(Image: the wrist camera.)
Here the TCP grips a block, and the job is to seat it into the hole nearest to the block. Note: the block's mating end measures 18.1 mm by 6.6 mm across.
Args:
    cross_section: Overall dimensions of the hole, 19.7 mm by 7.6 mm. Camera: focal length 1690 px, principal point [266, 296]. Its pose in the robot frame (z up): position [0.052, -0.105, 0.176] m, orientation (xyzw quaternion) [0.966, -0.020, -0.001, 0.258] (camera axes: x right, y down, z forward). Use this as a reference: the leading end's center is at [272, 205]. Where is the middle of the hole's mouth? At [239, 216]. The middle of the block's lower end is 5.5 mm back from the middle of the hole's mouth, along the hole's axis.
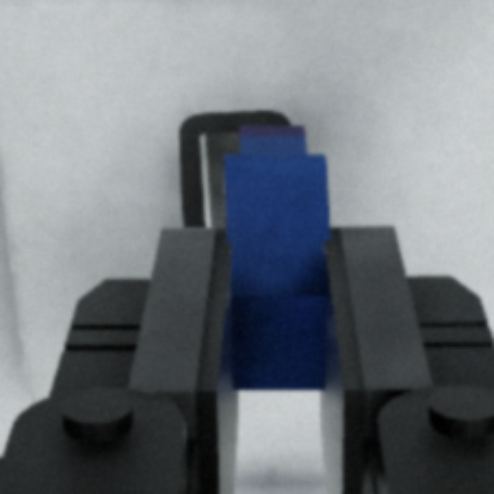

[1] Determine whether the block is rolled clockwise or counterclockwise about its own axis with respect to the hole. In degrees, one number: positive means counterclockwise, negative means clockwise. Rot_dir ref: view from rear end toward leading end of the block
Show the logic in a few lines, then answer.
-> Across its leading end, its midline runs from [240, 205] to [304, 204]
Matched to the hole, that would run from [240, 206] to [303, 203]
So it's rolled about 2° clockwise
Final answer: -2
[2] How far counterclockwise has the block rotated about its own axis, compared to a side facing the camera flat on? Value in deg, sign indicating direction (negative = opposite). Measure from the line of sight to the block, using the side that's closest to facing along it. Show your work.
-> Across its leading end, its midline runs from [240, 205] to [304, 204]
Square to the camera, that would run from [240, 207] to [303, 203]
So it's rolled about 3° clockwise
Final answer: -3
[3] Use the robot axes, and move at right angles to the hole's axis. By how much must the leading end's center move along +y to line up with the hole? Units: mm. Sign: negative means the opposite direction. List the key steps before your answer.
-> Move right ≈ -3.4 mm, along [1.00, -0.04, 0.00]
Move to the far side ≈ 4.1 mm, along [-0.04, -1.00, 0.00]
y: -3.4 × -0.04 + 4.1 × -1.0 = -4.0 mm
Final answer: -4.0
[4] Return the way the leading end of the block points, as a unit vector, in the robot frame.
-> [-0.01, 0.00, -1.00]
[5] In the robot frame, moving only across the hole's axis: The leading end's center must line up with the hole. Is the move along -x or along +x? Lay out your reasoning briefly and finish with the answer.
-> Move right ≈ -3.4 mm, along [1.00, -0.04, 0.00]
Move to the far side ≈ 4.1 mm, along [-0.04, -1.00, 0.00]
x: -3.4 × 1.0 + 4.1 × -0.04 = -3.6 mm
Final answer: -x
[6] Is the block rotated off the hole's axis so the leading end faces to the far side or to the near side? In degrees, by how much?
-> 0°
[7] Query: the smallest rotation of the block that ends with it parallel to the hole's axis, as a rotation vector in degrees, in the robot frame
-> [0, -1, 0]
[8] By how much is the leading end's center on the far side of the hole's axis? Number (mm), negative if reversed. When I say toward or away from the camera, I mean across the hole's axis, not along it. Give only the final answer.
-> -4.1
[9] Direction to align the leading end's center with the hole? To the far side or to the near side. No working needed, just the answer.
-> far side
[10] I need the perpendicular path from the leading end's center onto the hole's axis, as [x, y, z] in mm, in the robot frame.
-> [-3.5, -4.0, 0.0]
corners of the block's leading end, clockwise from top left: [239, 125], [304, 124], [303, 281], [241, 282]
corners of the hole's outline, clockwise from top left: [198, 133], [272, 130], [278, 295], [209, 298]
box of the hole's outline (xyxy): [198, 130, 278, 298]
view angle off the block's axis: 27°
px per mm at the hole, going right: 9.4
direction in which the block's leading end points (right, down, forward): [-0.02, -0.50, 0.87]
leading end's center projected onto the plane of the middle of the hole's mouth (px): [271, 181]
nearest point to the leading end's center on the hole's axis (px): [239, 240]
